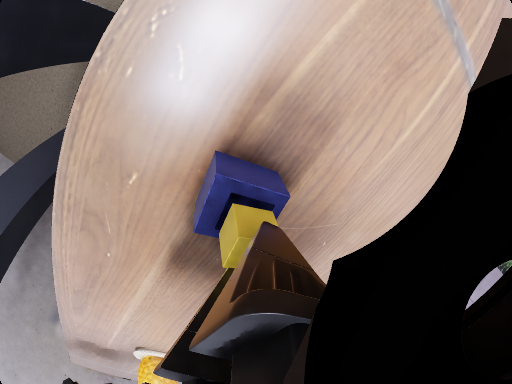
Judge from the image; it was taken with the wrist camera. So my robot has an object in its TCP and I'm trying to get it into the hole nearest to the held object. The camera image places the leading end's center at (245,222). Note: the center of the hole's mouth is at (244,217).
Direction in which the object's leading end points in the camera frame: [-0.19, -0.59, 0.78]
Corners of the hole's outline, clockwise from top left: (231,192), (275,205), (255,238), (214,229)
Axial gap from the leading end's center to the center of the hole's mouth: 5 mm

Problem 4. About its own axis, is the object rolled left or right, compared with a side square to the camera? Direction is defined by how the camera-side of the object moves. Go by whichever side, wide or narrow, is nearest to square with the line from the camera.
Right

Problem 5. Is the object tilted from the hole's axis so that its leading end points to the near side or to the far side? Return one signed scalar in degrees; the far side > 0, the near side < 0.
-3.5
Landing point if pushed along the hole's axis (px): (244,217)
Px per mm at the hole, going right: 1.7
